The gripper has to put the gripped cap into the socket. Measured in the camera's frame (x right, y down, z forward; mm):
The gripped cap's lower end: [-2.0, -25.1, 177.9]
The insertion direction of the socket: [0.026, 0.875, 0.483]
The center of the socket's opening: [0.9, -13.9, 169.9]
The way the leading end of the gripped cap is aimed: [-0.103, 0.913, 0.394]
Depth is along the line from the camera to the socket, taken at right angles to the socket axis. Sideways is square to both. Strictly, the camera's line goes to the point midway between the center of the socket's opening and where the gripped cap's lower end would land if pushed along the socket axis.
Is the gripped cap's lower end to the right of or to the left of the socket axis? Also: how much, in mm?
left, 2.6 mm
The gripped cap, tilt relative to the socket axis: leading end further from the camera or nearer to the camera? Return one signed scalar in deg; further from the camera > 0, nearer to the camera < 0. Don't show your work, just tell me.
-6
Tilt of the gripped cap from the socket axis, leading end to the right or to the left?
left
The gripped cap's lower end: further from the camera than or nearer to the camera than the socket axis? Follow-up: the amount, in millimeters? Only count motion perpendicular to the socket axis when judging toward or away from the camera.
further, 12.4 mm
